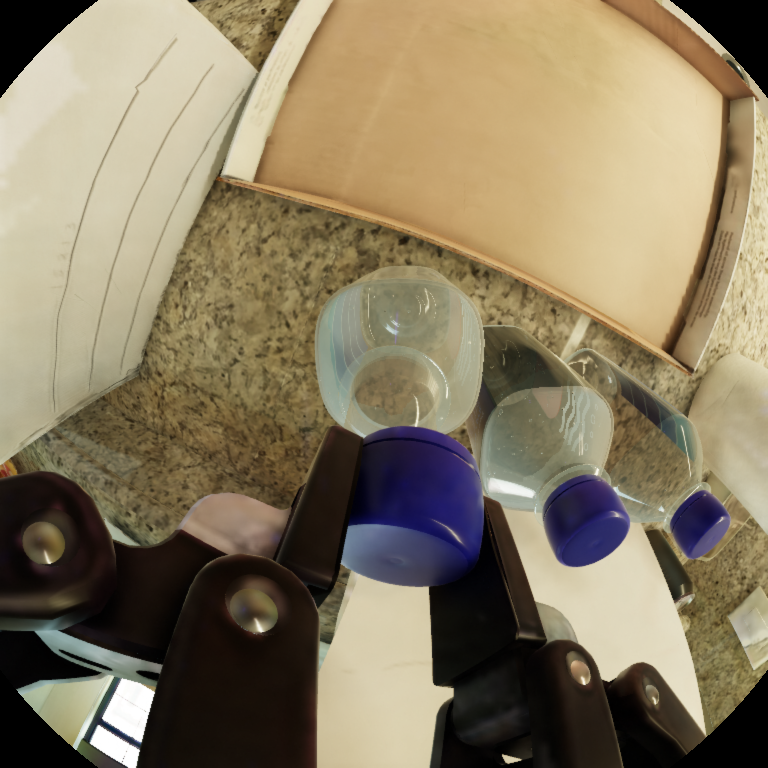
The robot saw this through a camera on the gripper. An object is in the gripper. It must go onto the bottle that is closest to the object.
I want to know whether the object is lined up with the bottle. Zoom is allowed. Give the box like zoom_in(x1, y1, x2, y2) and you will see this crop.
zoom_in(280, 340, 570, 630)
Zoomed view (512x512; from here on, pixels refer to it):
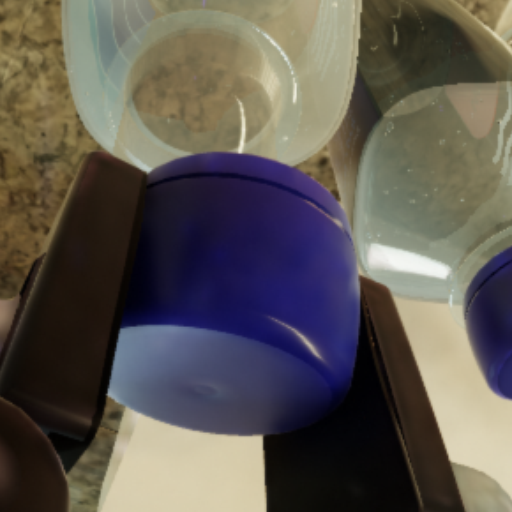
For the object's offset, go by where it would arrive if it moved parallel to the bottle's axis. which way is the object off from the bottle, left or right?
right
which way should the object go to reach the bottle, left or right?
left
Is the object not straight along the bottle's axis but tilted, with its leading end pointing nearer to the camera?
Yes
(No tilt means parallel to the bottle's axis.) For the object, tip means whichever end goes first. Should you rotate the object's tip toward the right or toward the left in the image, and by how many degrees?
Toward the left, 7°
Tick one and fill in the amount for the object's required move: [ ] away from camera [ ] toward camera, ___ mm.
Toward camera, 3 mm
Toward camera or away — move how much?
3 mm toward the camera.
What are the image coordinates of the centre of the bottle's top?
(193, 165)
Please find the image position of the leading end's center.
(236, 233)
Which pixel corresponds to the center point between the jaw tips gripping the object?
(213, 273)
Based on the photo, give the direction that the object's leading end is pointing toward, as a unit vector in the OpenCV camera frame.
[0.20, -0.56, 0.80]
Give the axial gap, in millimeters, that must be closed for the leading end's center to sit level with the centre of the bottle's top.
11 mm
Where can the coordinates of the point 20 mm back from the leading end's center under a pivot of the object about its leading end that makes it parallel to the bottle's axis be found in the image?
(233, 357)
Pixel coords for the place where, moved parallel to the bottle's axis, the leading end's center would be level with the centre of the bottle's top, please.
(237, 185)
